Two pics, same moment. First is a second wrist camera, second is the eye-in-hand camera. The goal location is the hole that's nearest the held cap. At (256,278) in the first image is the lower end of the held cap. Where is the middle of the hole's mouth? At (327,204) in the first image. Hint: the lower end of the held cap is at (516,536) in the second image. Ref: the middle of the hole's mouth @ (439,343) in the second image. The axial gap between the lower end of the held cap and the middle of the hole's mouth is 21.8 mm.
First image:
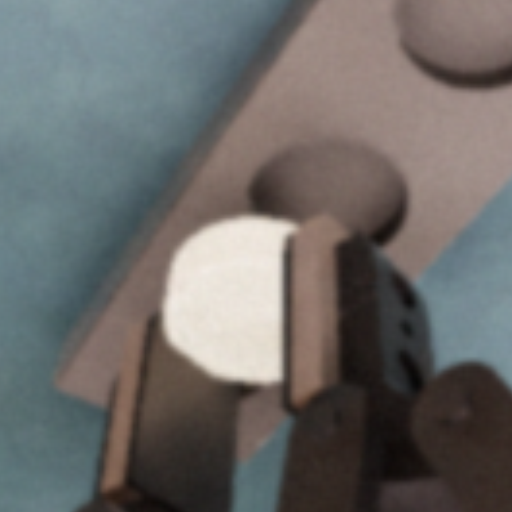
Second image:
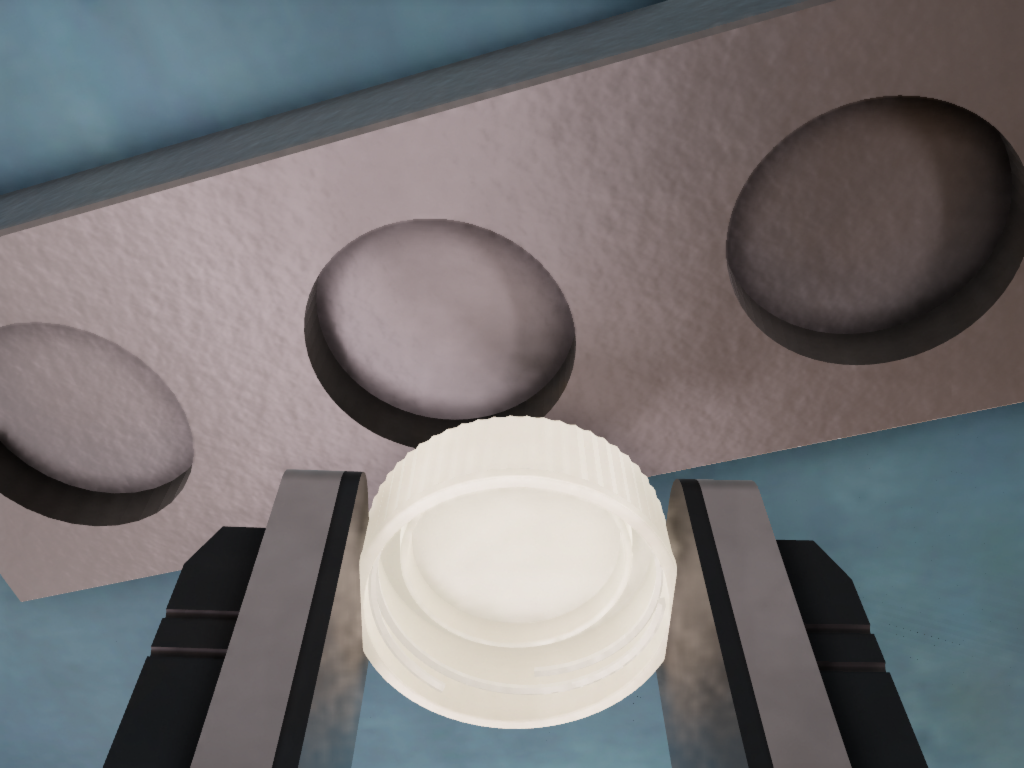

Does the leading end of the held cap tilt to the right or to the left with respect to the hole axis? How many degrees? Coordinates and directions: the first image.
Right, 1°
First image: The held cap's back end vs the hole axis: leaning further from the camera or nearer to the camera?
Further
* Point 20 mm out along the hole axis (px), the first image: (331,271)
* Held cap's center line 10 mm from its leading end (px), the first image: (254,320)
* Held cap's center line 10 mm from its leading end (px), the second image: (516,605)
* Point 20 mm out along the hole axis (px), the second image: (415,453)
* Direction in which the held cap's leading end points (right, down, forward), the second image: [0.00, -0.51, 0.86]
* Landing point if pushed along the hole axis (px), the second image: (527,408)
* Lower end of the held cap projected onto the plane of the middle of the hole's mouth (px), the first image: (258,204)
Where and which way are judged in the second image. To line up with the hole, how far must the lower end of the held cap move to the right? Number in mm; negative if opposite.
-11
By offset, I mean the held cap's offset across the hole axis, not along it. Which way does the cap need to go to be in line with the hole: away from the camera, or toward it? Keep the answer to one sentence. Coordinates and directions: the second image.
It needs to go toward the camera.
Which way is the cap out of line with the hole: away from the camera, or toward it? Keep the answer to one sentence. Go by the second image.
It is out of line away from the camera.
